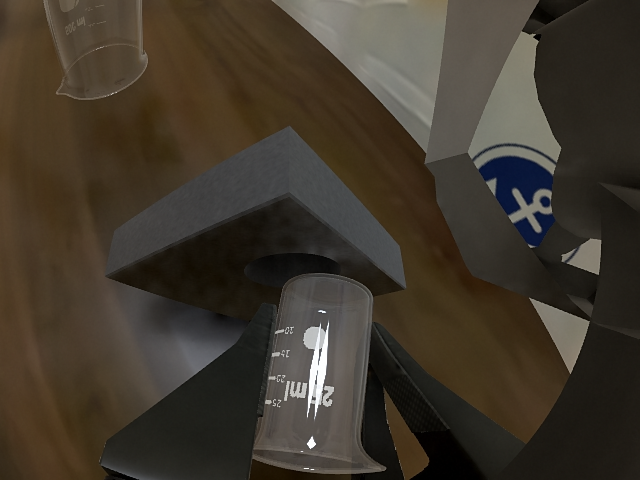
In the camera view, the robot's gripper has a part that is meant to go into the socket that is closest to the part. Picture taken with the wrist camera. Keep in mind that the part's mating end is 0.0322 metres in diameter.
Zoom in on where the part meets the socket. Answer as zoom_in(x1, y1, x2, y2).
zoom_in(110, 110, 480, 480)
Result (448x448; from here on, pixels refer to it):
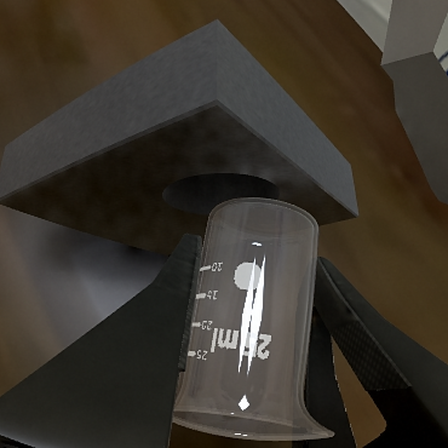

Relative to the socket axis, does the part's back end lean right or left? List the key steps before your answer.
Leading end at [264, 217]
50 mm back along its center line: [240, 391]
If it were straight, that would be at [275, 391]
The difference has a component of 35.6 px left
At about 3.83 px/mm, that's 35.6 / 3.83 = 9.3 mm
Its back end leans asin(9.3 / 50) = 11° that way, so its leading end points right
Final answer: Left

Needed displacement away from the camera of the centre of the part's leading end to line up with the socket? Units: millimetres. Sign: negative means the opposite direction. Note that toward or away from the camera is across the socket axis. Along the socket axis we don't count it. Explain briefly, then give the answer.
Leading end at [264, 217], socket at [221, 197]
Gap along the axis ≈ 5.2 mm
Pushed straight in, it lands at [263, 200]
Its miss has a component of 5.2 px farther from the camera
Scale that way ≈ 1.19 px/mm
Offset = 5.2 / 1.19 = 4.4 mm
Final answer: -4.4

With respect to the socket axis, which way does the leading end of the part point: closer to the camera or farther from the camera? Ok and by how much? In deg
Farther, 5°
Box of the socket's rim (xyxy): [162, 173, 279, 215]
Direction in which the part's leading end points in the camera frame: [0.13, -0.85, 0.51]
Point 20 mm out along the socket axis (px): [223, 265]
